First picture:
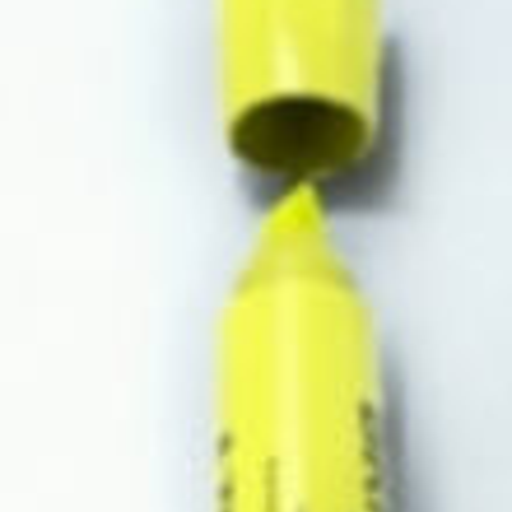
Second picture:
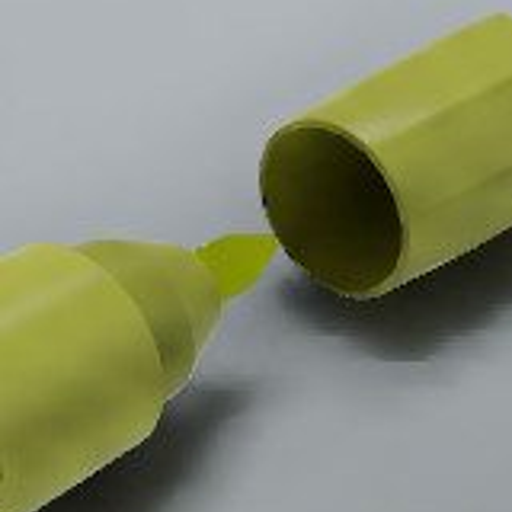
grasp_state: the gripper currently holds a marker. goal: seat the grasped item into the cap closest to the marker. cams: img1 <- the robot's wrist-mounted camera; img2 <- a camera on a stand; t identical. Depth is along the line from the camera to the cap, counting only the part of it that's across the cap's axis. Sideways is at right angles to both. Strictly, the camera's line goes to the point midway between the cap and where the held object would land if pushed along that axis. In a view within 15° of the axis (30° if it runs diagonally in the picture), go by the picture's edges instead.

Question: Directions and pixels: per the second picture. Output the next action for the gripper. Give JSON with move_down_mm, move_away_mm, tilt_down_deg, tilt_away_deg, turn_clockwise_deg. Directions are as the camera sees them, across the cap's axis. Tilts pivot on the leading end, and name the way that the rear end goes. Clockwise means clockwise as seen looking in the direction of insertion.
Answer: {"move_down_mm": 0.2, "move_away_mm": -0.6, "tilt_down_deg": 0, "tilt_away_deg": 1, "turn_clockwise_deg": 0}
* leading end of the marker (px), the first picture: [294, 190]
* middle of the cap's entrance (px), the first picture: [299, 136]
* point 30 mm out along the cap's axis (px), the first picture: [302, 385]
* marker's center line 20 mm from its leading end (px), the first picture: [300, 356]
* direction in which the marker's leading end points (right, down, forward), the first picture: [-0.05, -0.78, 0.62]
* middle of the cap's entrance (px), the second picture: [331, 210]
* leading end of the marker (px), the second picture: [260, 246]
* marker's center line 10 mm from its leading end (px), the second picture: [153, 305]
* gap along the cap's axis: 6.8 mm
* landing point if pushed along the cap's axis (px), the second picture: [326, 210]
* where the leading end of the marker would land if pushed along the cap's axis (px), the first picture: [294, 138]

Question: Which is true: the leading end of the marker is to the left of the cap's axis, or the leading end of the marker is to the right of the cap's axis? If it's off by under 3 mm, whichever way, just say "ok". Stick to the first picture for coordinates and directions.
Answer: ok
